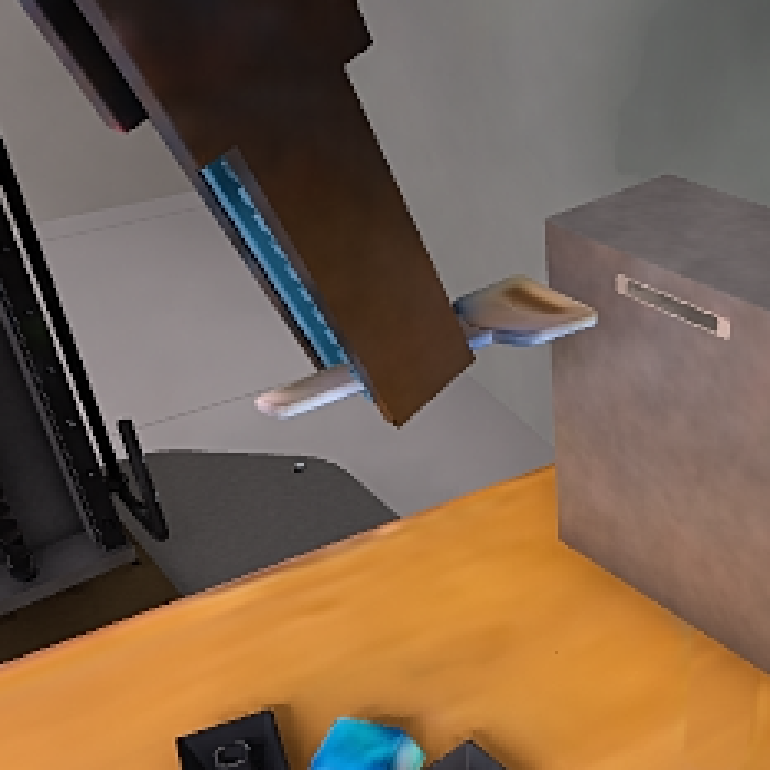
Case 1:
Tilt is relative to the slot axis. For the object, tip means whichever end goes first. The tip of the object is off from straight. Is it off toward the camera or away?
away
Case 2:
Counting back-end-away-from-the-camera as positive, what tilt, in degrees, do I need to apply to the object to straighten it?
2 degrees
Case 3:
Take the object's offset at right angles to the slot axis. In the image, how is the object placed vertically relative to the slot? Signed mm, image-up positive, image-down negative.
+9.6 mm
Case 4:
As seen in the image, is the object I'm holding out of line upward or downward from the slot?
upward
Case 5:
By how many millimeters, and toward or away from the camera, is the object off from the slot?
5.6 mm away from the camera.
